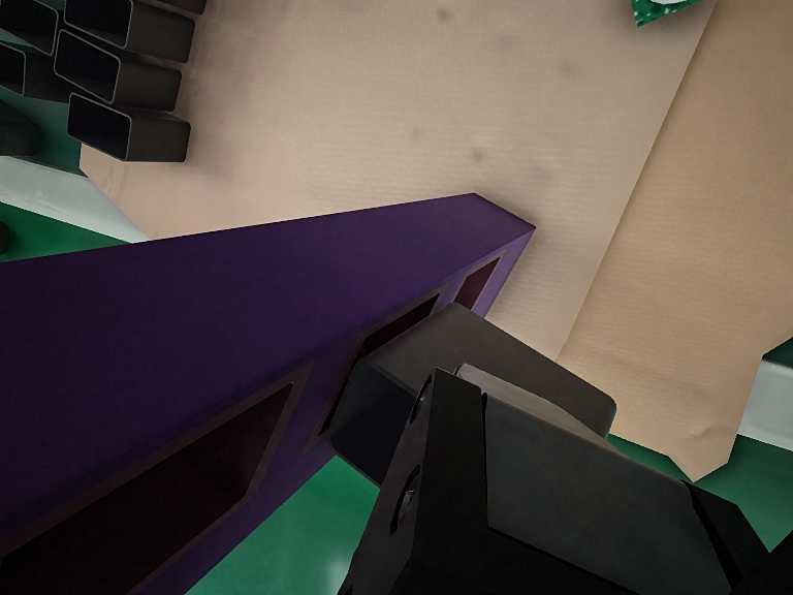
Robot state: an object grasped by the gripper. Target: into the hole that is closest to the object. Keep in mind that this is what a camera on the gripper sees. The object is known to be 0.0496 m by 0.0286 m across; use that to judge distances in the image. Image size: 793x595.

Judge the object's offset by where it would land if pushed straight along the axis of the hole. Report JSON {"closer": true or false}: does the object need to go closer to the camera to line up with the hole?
{"closer": false}
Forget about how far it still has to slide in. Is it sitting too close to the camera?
Yes
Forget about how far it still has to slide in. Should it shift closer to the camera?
No
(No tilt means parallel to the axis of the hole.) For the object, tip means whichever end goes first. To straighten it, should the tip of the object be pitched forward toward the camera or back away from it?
The tip should be pitched forward toward the camera.
